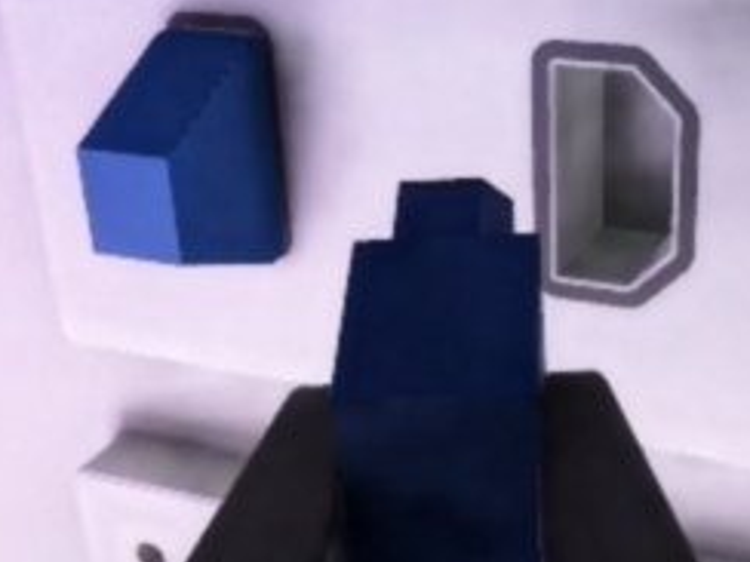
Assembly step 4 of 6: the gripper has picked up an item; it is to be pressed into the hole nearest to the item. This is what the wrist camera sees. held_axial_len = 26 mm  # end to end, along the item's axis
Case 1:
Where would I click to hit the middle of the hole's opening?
(613, 182)
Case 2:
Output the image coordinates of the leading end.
(463, 273)
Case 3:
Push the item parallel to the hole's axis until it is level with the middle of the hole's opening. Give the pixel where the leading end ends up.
(560, 179)
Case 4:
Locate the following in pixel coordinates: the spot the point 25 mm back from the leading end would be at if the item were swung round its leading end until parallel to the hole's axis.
(299, 433)
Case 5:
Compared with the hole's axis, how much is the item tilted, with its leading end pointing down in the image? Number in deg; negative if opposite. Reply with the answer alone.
-10
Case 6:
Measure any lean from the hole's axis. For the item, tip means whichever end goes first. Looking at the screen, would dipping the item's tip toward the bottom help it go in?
Yes
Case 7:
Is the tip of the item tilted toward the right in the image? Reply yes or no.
no
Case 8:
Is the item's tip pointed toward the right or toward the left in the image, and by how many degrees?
Toward the left, 22°
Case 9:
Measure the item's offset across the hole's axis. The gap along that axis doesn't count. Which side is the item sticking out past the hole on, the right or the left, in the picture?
left
